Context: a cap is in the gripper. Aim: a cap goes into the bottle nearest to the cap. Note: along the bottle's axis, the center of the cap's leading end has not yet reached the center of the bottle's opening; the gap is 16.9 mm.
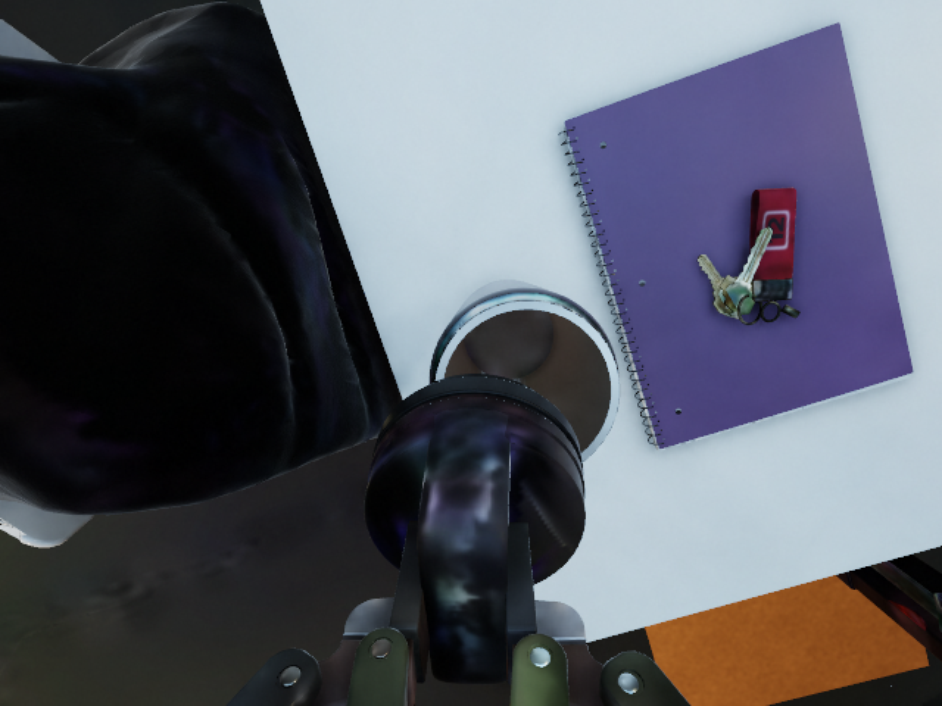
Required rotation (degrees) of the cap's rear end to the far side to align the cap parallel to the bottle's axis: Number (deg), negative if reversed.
-19

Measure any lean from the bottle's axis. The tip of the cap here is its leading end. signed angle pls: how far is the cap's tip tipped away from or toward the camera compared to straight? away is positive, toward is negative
-19°

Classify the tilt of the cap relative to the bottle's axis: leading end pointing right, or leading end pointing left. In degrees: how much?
4° right

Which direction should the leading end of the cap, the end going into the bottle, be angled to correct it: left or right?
left

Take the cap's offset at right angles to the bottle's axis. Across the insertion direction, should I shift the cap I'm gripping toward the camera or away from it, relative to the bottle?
I should shift it toward the camera.

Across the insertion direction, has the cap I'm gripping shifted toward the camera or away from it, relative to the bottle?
It has shifted away from the camera.

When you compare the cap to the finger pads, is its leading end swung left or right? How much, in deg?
1° right
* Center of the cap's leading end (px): (478,449)
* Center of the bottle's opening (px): (526,393)
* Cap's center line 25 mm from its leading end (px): (475,495)
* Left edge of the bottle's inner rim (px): (442,401)
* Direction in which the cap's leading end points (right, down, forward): [0.06, -0.48, 0.88]
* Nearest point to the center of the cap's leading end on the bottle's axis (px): (529,403)
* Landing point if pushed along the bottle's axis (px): (479,436)
